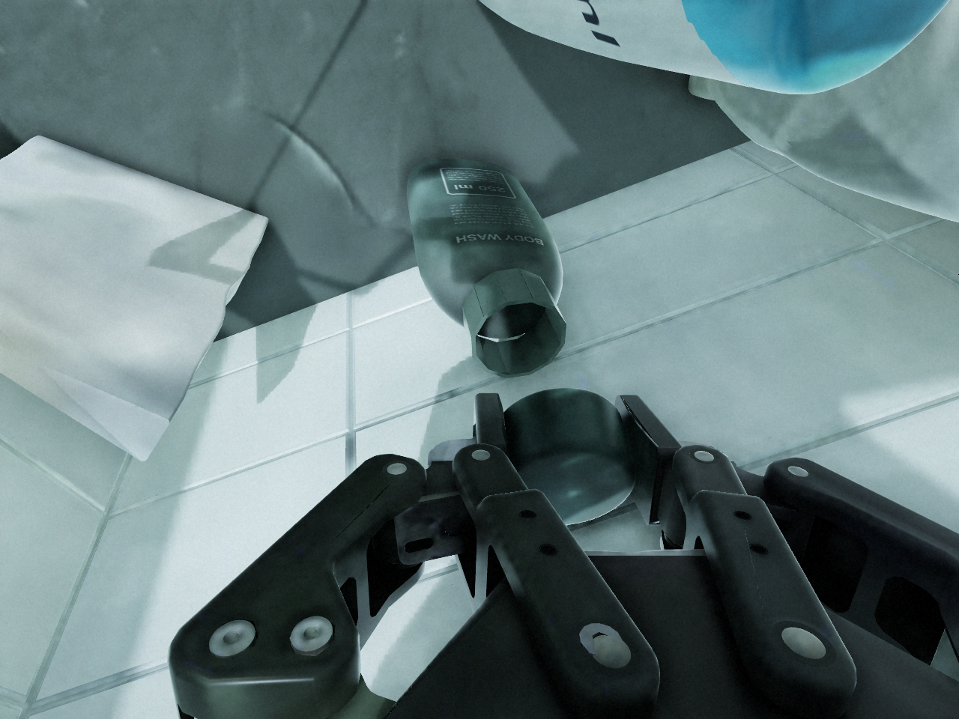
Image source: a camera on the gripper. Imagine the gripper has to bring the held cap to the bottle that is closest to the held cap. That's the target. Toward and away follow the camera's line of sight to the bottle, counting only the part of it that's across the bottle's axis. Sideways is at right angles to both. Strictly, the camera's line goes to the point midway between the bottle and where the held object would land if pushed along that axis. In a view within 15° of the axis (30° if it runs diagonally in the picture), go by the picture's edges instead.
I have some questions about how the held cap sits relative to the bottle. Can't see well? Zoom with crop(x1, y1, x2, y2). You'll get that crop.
crop(340, 210, 670, 540)
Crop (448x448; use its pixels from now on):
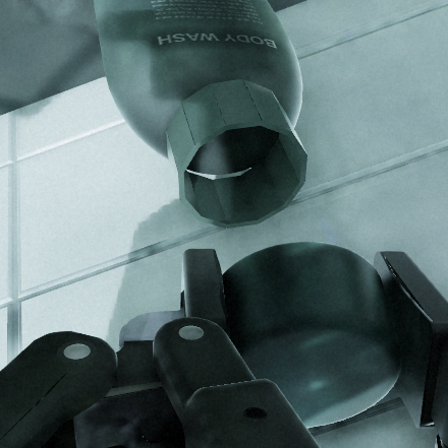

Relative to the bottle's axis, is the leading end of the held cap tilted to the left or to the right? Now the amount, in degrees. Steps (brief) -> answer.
Leading end at (295, 294)
20 mm back along its center line: (309, 367)
If it were straight, that would be at (324, 365)
The difference has a component of 14.7 px to the left
At about 4.96 px/mm, that's 14.7 / 4.96 = 3.0 mm
Its tail end leans asin(3.0 / 20) = 9° that way, so its leading end points to the right
Final answer: right, 9°

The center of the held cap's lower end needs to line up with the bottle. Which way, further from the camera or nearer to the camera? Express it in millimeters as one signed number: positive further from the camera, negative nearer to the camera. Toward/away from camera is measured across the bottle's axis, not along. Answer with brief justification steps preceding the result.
Leading end at (295, 294), bottle at (243, 177)
Gap along the axis ≈ 31.7 mm
Pushed straight on, it lands at (259, 206)
Its miss has a component of 32.6 px further from the camera
Scale that way ≈ 3.0 px/mm
Offset = 32.6 / 3.0 = 10.9 mm
Final answer: -10.9

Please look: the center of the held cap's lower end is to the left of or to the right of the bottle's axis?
right
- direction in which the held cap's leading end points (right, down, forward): [-0.03, -0.64, 0.77]
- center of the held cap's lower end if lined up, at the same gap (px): (278, 265)
